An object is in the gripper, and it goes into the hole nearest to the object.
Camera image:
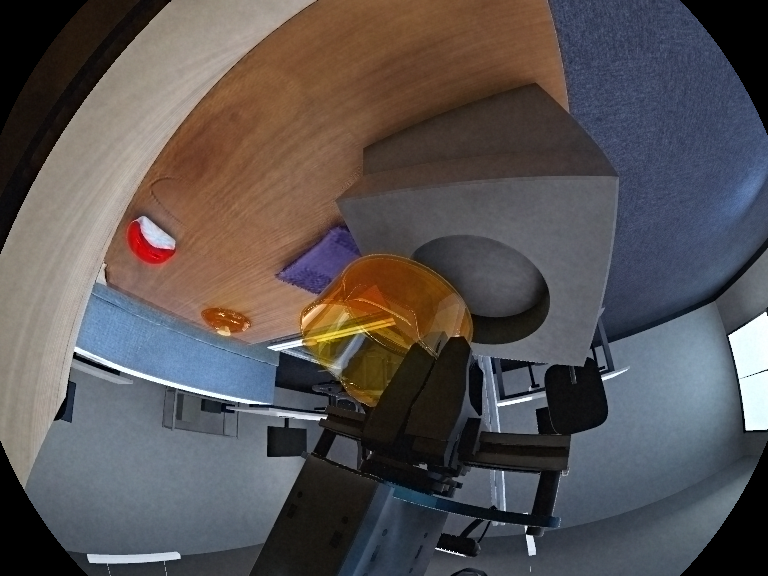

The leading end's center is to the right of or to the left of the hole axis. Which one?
Left

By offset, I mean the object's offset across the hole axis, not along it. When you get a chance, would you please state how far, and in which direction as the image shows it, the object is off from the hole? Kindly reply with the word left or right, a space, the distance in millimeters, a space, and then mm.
left 32.8 mm
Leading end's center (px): [403, 313]
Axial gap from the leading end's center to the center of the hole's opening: 16.7 mm

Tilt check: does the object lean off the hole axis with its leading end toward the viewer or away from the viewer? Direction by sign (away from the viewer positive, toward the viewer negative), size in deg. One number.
4

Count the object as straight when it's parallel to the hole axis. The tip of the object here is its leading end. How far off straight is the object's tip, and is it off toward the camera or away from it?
4°, away from the camera
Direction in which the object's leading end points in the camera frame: [0.45, -0.62, 0.64]

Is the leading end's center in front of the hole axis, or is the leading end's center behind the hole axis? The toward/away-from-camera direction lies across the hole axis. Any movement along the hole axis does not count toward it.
Behind

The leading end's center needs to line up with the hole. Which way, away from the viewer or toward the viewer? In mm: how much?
Toward, 14.7 mm
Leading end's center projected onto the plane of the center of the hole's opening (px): [414, 292]

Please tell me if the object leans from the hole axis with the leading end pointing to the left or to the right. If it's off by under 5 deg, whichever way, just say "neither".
neither
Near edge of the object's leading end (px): [418, 260]
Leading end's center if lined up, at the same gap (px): [466, 322]
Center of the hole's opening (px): [473, 298]
